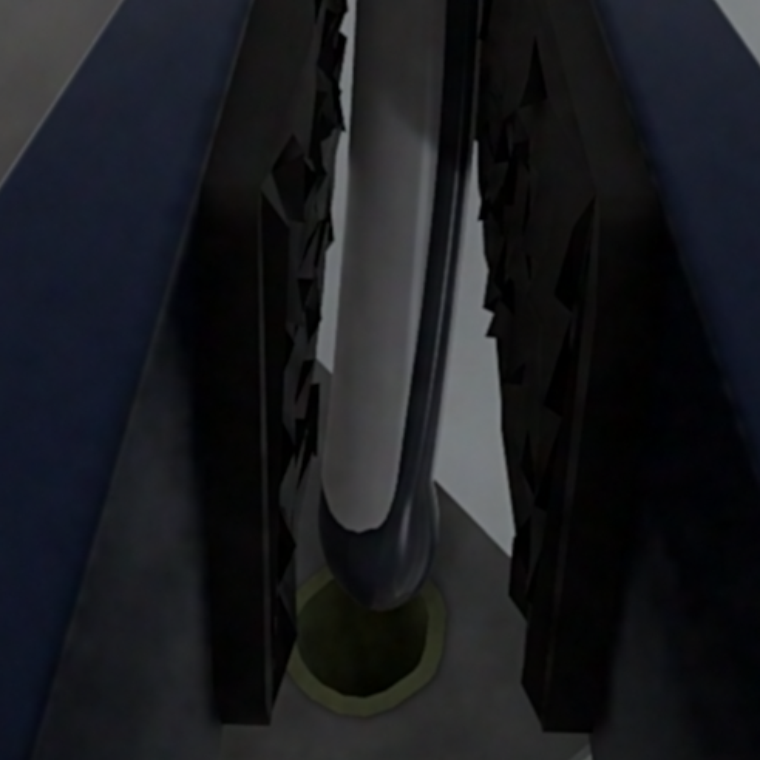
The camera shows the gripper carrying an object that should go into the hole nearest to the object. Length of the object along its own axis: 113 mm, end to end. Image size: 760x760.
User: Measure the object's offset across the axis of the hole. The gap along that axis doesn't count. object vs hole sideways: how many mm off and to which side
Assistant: 2.4 mm, right
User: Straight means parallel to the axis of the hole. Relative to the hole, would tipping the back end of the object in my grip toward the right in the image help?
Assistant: No
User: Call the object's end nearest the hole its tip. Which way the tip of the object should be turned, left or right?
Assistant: It should be turned to the right.
